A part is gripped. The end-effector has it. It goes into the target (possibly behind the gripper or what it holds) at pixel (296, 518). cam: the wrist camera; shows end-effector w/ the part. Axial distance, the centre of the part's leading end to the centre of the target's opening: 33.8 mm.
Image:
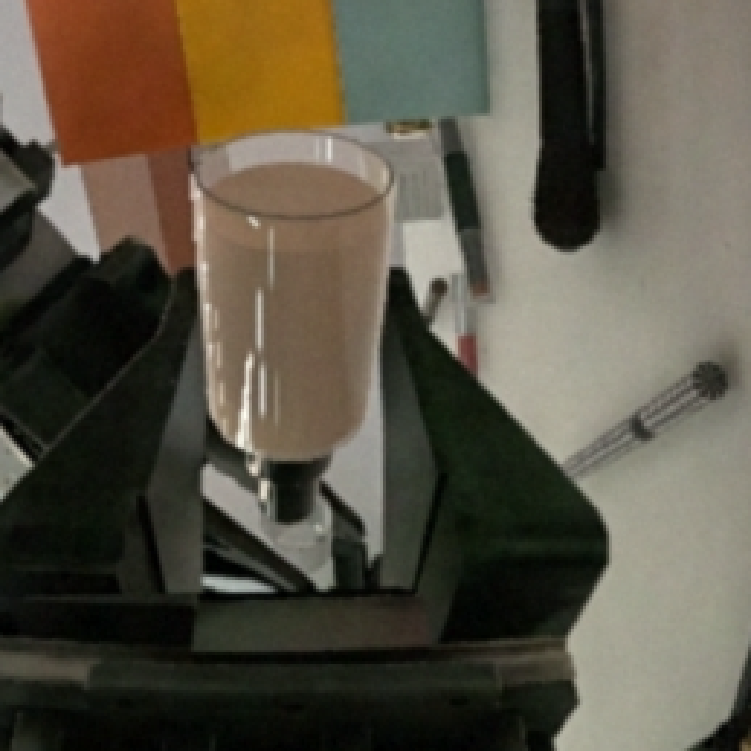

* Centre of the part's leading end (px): (287, 502)
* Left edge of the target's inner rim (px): (262, 523)
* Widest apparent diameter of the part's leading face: 60 px
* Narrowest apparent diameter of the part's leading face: 47 px
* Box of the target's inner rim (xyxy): [262, 488, 330, 549]
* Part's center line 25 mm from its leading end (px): (288, 440)
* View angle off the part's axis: 37°
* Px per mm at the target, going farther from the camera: 2.9
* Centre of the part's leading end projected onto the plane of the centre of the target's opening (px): (294, 548)
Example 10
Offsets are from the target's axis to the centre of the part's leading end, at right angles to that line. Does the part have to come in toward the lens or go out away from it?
out
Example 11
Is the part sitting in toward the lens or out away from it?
in
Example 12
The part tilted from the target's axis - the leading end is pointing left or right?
Left
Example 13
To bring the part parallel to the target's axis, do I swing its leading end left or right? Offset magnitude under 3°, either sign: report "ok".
Right
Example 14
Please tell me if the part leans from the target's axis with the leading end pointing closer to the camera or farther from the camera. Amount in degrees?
11° closer
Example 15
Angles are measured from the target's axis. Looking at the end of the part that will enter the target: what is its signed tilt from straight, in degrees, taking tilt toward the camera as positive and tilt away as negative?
11°
